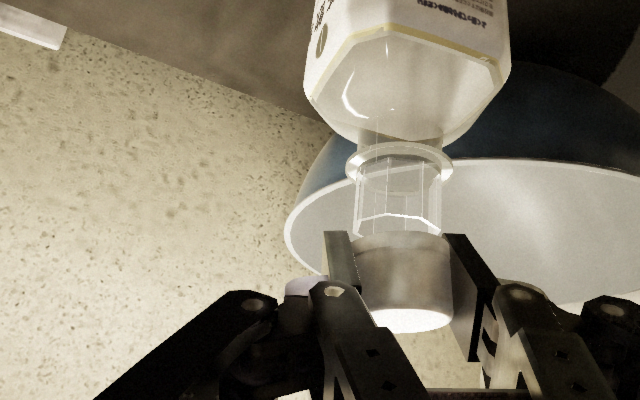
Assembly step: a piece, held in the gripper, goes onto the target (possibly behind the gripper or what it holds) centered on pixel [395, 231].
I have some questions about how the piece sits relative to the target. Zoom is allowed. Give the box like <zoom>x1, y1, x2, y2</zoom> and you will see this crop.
<zoom>290, 130, 490, 330</zoom>
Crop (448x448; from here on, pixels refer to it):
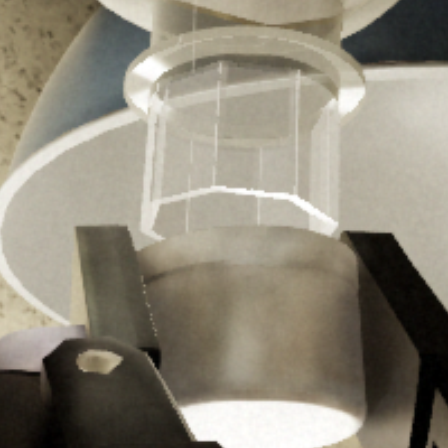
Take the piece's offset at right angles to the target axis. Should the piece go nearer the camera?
Yes
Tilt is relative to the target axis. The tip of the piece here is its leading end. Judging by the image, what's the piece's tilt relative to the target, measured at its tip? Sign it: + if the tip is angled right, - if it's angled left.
-6°
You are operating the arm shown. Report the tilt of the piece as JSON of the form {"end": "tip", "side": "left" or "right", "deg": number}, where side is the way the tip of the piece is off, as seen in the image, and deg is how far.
{"end": "tip", "side": "left", "deg": 6}
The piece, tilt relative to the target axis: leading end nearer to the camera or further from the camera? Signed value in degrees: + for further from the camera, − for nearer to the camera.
+1
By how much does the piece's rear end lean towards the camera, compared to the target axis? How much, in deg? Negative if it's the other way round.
+1
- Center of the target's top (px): (236, 228)
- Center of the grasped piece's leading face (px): (237, 270)
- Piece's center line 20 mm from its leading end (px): (246, 417)
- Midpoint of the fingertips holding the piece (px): (226, 292)
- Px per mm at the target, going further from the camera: 2.9
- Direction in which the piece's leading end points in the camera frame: [0.00, -0.89, 0.45]
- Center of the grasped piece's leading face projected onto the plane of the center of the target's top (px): (238, 241)
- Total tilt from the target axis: 6°
